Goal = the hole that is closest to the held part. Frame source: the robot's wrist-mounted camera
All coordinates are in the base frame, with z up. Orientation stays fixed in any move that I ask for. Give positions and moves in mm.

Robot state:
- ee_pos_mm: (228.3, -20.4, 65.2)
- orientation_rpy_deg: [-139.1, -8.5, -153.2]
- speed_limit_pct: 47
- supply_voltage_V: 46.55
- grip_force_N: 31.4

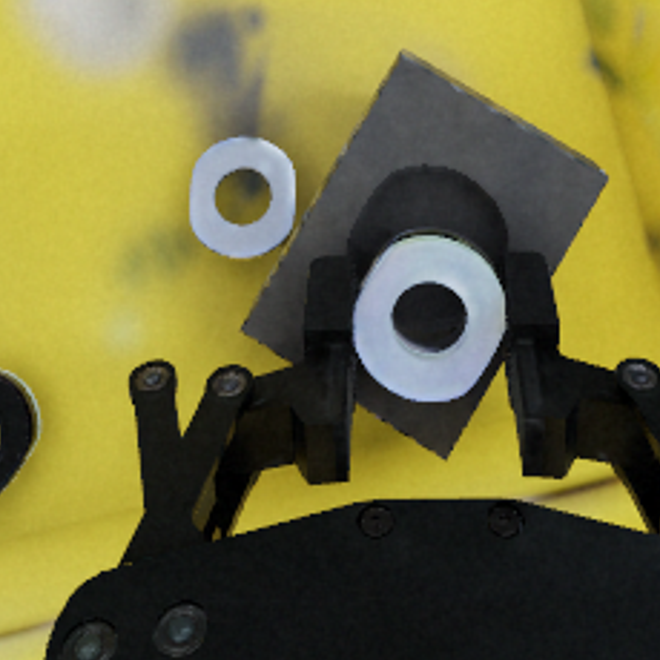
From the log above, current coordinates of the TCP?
(228.3, -20.4, 65.2)
